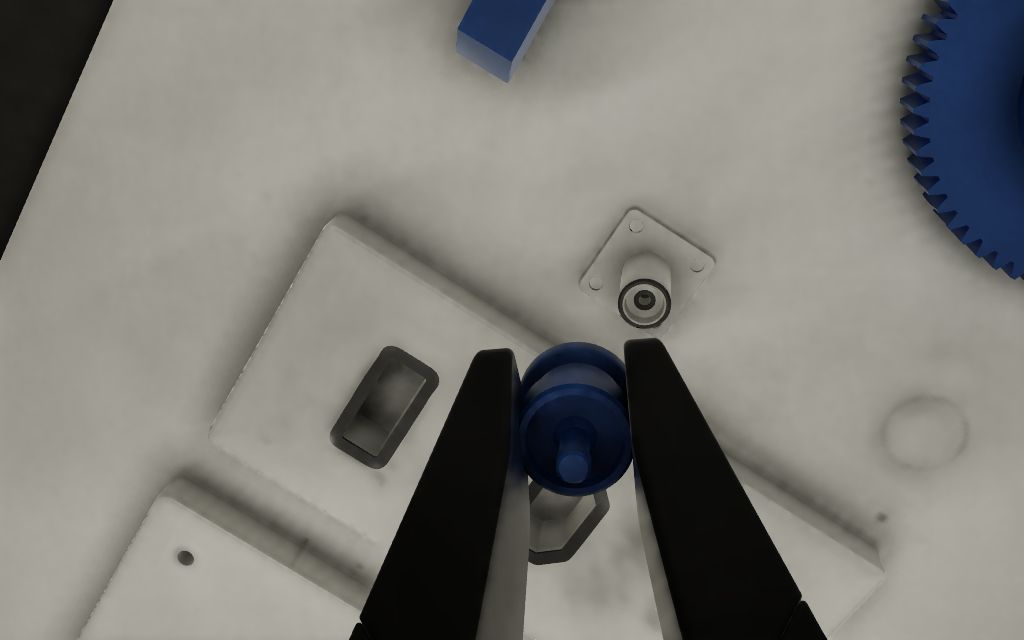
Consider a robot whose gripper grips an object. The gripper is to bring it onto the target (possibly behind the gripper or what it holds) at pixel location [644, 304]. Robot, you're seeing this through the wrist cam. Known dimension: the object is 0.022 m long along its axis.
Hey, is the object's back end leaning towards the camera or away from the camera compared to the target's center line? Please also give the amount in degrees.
5° towards
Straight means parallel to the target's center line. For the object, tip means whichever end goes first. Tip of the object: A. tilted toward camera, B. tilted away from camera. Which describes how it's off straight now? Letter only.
B
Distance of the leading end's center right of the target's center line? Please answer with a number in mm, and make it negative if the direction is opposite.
-7.6
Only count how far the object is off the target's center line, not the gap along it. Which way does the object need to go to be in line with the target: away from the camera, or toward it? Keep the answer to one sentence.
It needs to go away from the camera.
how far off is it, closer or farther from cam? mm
closer, 1.5 mm
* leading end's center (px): (577, 396)
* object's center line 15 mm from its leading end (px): (575, 442)
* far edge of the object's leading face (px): (571, 450)
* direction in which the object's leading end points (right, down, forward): [0.07, -0.26, 0.96]
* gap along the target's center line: 40.5 mm
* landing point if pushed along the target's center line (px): (597, 290)
